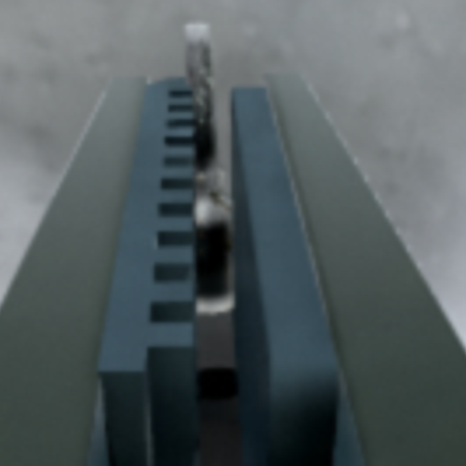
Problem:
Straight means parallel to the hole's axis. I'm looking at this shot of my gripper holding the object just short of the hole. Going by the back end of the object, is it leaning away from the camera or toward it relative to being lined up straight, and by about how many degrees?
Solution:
Toward the camera, 3°
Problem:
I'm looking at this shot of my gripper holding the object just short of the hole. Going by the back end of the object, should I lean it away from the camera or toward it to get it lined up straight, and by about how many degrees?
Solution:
Away from the camera, 3°
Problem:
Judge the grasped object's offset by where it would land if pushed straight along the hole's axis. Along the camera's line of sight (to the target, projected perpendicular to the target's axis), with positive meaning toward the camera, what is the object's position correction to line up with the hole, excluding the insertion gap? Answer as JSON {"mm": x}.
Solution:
{"mm": 2}
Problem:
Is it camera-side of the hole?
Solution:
No.
